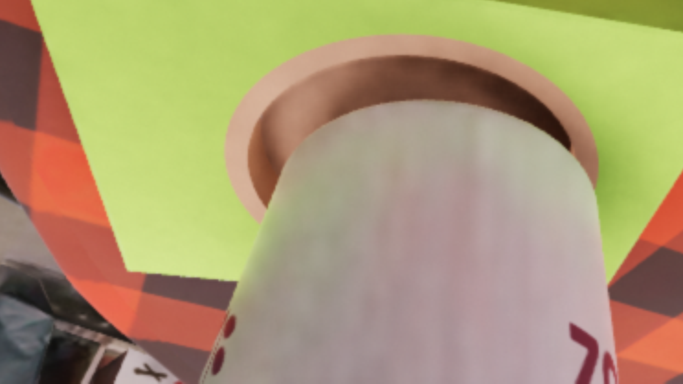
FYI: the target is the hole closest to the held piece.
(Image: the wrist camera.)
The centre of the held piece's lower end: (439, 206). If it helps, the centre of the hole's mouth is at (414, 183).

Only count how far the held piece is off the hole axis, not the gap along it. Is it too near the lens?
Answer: No
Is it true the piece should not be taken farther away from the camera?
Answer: Yes
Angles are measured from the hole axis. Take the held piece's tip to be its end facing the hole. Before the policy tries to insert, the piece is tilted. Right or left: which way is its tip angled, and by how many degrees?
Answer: Right, 2 degrees
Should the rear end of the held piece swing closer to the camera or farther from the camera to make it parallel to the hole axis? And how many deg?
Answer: 1 deg closer
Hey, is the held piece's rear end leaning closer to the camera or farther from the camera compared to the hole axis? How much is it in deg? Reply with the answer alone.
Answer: 1 deg farther
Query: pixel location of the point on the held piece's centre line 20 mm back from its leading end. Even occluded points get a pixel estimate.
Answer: (431, 278)
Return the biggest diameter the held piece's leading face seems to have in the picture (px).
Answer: 305
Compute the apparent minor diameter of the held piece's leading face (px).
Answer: 188
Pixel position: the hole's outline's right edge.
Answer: (576, 194)
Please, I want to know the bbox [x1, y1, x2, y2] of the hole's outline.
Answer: [248, 56, 576, 272]
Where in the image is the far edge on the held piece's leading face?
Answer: (430, 284)
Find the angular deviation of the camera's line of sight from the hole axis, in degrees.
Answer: 52
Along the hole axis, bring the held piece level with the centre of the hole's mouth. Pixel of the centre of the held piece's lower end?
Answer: (439, 200)
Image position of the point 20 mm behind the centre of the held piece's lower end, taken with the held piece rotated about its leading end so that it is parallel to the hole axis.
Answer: (434, 277)
